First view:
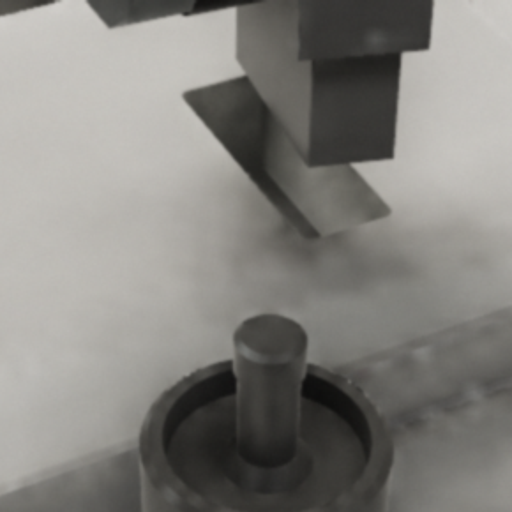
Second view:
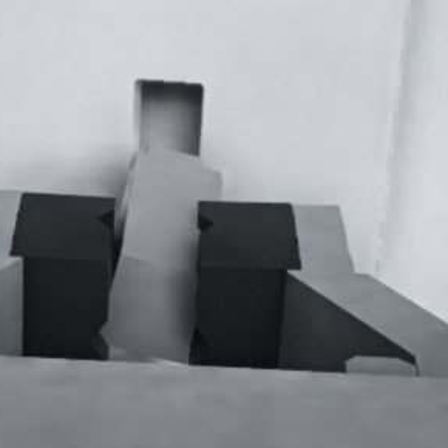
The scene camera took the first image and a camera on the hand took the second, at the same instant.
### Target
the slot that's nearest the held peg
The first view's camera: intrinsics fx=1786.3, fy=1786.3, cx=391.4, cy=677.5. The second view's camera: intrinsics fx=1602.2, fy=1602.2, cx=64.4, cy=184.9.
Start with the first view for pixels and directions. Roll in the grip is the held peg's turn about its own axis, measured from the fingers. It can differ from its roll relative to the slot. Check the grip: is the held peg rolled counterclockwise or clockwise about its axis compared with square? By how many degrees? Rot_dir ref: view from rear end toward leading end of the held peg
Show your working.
Across its leading end, its midline runs from (269, 110) to (352, 102)
Square in the fingers, that would run from (273, 114) to (349, 98)
So it's rolled about 12° clockwise
=> 12 degrees clockwise
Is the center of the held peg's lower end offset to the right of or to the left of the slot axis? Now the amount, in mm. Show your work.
Leading end at (311, 106), slot at (284, 151)
Gap along the axis ≈ 6.9 mm
Pushed straight in, it lands at (307, 183)
Its miss has a component of 25.0 px right
Scale that way ≈ 12.86 px/mm
Offset = 25.0 / 12.86 = 1.9 mm
=> 1.9 mm right
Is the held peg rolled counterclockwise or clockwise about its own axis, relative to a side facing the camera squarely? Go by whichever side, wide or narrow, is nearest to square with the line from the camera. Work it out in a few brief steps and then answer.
Across its leading end, its midline runs from (269, 110) to (352, 102)
Square to the camera, that would run from (267, 103) to (355, 109)
So it's rolled about 19° counterclockwise
=> Counterclockwise
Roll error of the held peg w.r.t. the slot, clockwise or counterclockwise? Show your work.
Across its leading end, its midline runs from (269, 110) to (352, 102)
Matched to the slot, that would run from (273, 114) to (349, 98)
So it's rolled about 12° clockwise
=> Clockwise
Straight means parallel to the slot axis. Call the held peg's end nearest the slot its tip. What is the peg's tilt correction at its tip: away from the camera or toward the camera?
The tip needs 9° away from the camera.
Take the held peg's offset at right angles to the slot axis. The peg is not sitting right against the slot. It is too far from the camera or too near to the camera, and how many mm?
Too near to the camera, by 4.0 mm.
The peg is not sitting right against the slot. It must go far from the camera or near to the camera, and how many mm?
Far from the camera, by 4.0 mm.
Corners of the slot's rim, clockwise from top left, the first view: (179, 92), (265, 69), (394, 212), (304, 241)
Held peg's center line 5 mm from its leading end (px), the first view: (314, 41)
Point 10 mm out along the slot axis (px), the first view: (288, 37)
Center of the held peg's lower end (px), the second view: (154, 225)
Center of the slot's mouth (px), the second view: (164, 165)
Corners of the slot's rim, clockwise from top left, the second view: (134, 79), (204, 84), (194, 247), (127, 241)
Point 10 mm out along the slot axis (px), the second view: (157, 202)
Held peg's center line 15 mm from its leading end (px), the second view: (153, 272)
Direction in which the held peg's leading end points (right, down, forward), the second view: [0.06, -0.30, 0.95]
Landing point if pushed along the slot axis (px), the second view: (159, 199)
